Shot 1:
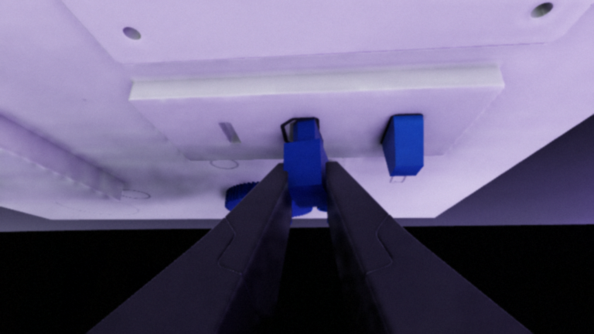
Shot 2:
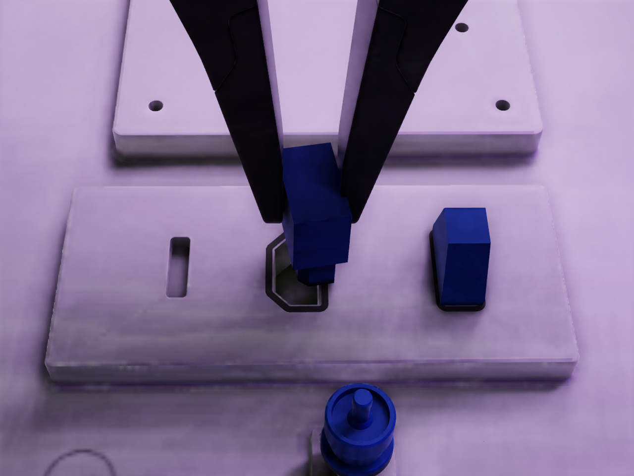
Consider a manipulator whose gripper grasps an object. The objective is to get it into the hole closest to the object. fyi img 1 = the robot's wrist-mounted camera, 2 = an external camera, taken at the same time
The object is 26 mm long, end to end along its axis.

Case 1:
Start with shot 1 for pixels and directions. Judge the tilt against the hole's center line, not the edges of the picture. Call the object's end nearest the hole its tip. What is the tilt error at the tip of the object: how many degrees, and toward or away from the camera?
3° away from the camera

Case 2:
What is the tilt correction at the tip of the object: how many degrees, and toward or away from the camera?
3° toward the camera

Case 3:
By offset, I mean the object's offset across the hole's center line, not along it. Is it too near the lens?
Yes
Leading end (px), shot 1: x=308, y=130
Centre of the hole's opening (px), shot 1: x=300, y=133
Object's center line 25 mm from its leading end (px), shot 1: x=309, y=194
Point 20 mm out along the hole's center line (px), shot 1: x=300, y=182
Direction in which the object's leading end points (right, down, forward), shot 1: [0.00, -0.90, 0.43]
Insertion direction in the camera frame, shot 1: [0.01, -0.92, 0.38]
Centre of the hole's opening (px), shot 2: x=296, y=269
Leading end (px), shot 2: x=309, y=256
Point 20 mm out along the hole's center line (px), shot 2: x=296, y=217
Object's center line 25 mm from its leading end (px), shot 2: x=312, y=184
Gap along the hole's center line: 1 mm
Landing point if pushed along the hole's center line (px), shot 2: x=309, y=258
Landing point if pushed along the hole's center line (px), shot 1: x=308, y=129
